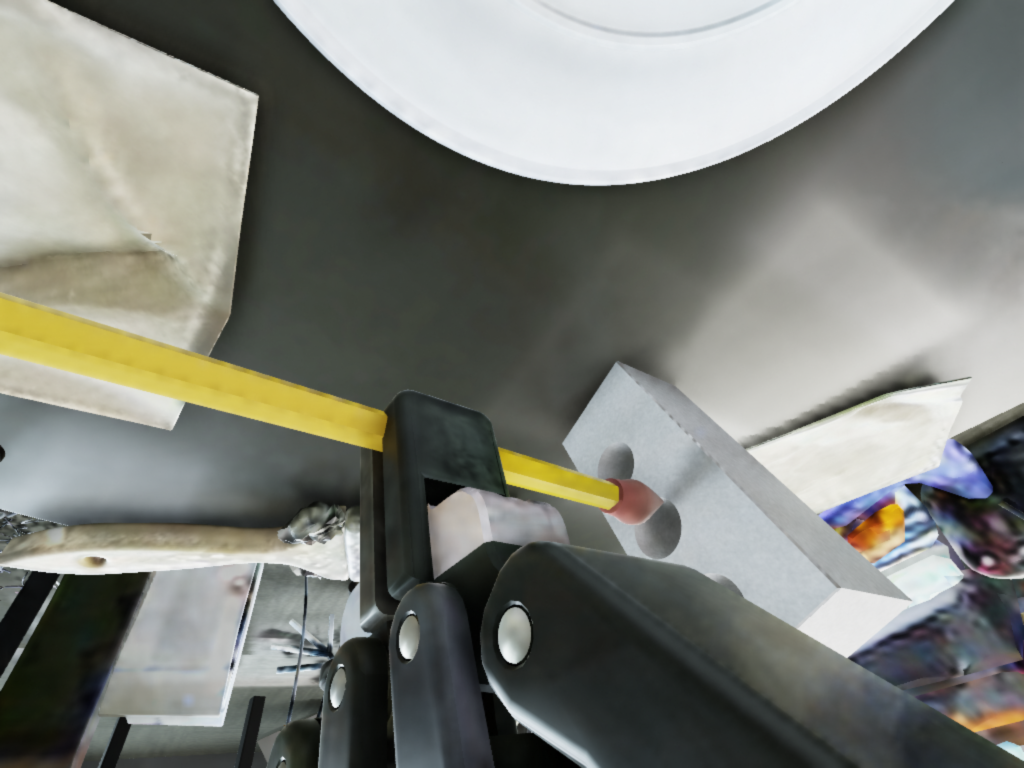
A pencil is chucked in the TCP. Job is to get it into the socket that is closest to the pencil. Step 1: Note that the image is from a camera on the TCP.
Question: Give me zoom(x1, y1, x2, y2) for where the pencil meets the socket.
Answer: zoom(500, 430, 710, 640)
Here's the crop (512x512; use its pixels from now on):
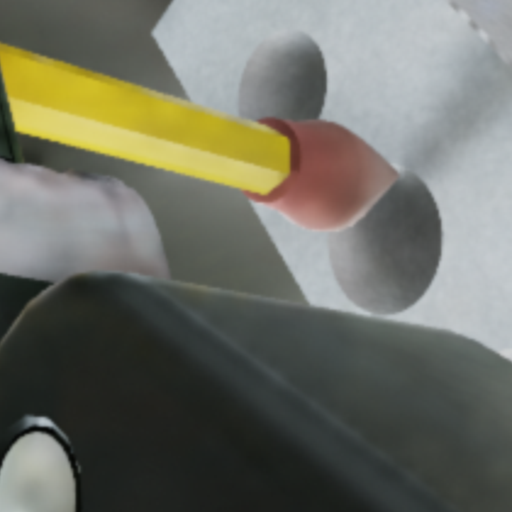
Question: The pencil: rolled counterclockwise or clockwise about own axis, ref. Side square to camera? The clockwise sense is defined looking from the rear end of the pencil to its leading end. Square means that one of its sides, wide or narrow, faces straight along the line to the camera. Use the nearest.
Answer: clockwise
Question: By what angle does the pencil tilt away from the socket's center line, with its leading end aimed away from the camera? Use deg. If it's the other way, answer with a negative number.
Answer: 9
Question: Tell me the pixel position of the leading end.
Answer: (377,191)
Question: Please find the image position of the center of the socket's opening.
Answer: (382,237)
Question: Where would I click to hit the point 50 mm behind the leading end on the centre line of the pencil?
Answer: (76,106)
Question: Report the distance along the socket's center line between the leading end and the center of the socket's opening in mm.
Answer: 2.2 mm
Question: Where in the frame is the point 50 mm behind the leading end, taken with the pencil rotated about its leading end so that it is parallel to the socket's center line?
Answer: (31,104)
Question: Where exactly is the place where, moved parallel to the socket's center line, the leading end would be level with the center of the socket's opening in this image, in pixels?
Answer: (390,194)
